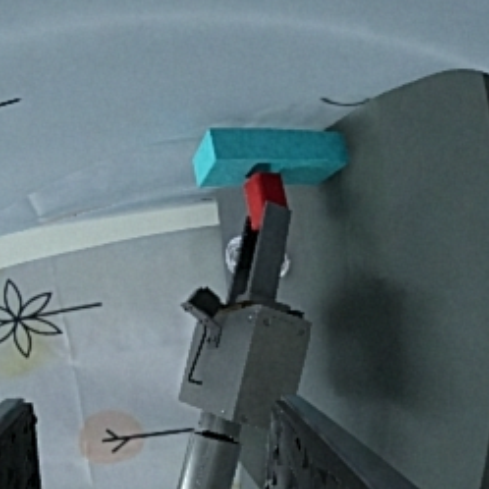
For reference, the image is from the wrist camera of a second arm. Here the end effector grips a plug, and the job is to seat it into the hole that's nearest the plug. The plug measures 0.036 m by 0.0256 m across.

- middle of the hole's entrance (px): (264, 170)
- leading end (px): (261, 178)
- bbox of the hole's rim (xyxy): [243, 162, 287, 178]
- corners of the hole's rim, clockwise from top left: (256, 162), (287, 162), (272, 177), (243, 178)
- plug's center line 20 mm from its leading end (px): (266, 198)
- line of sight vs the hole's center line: 70°
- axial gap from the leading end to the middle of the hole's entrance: 1.9 mm
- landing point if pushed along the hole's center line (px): (261, 176)
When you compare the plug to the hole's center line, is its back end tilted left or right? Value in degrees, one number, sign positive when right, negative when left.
0
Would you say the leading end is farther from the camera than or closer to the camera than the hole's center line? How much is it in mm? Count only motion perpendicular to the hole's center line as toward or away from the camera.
Can't tell exactly from this view: probably between 1.0 mm closer and 21.0 mm farther. I'd look again from closer, or from another side.
